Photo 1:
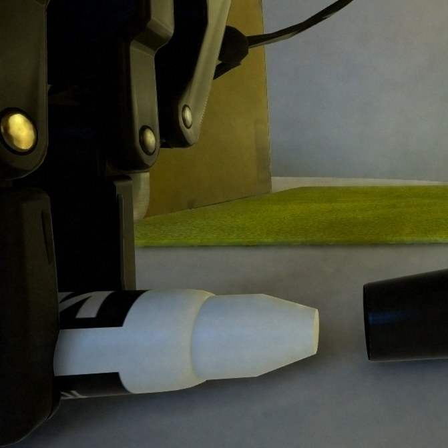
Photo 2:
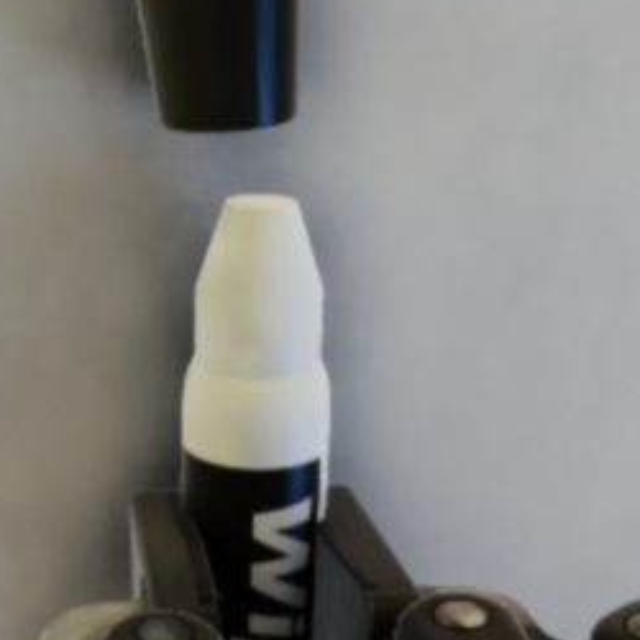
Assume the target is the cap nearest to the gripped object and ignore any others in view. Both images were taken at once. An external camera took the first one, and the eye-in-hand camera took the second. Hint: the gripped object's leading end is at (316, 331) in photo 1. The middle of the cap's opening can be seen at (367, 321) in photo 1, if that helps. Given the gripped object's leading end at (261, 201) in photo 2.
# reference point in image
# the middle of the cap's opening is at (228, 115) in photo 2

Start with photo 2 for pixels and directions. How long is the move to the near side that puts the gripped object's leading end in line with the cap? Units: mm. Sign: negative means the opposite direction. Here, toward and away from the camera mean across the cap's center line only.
-0.2

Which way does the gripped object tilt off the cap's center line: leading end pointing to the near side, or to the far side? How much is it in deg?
far side, 3°

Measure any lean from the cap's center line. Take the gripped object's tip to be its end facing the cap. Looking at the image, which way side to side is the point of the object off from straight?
Right

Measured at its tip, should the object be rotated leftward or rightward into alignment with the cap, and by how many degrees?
Leftward, 5°

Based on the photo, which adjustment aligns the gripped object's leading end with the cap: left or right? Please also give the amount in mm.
left, 3.0 mm

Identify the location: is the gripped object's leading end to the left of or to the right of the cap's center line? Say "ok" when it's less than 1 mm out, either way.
right

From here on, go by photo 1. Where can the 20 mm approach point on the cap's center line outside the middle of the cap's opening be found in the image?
(260, 334)

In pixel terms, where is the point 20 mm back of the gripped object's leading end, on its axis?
(201, 336)

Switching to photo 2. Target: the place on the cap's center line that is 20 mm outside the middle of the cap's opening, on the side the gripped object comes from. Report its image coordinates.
(240, 289)

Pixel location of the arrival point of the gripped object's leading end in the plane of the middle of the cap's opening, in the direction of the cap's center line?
(255, 114)

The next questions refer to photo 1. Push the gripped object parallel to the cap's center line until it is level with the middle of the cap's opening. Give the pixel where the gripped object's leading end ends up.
(369, 324)
